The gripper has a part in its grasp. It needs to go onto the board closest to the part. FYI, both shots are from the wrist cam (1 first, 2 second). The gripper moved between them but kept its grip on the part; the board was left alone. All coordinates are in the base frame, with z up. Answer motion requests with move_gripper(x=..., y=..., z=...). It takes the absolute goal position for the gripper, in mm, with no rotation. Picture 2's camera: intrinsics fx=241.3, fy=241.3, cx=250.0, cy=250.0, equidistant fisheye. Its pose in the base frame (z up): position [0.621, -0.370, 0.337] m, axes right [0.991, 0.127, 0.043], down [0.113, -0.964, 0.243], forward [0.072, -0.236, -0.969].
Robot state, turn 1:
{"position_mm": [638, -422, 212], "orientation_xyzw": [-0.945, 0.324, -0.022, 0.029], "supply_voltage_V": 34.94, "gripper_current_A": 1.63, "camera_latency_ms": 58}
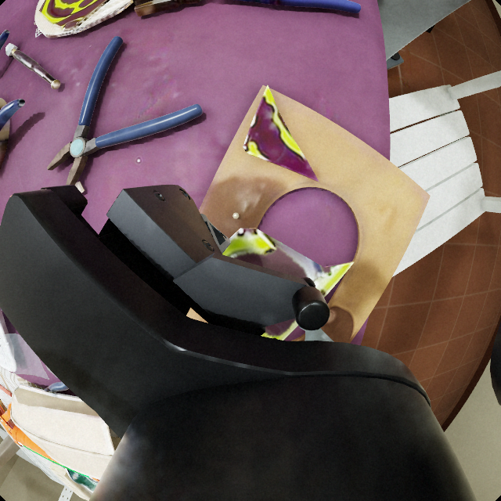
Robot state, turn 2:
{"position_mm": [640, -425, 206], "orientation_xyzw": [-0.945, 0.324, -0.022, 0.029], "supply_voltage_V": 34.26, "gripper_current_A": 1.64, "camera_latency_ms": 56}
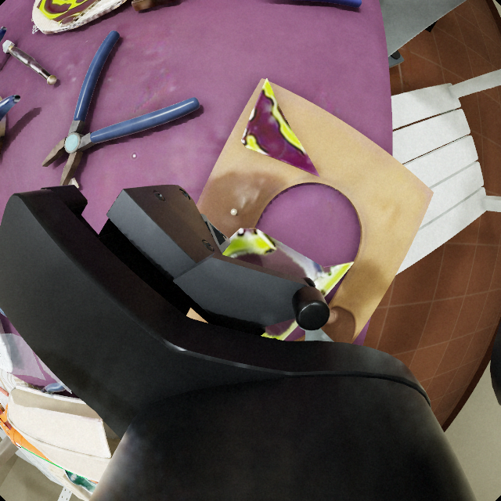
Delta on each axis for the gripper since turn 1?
[2, -3, -6]
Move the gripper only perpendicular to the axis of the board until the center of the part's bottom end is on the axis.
move_gripper(x=667, y=-430, z=206)
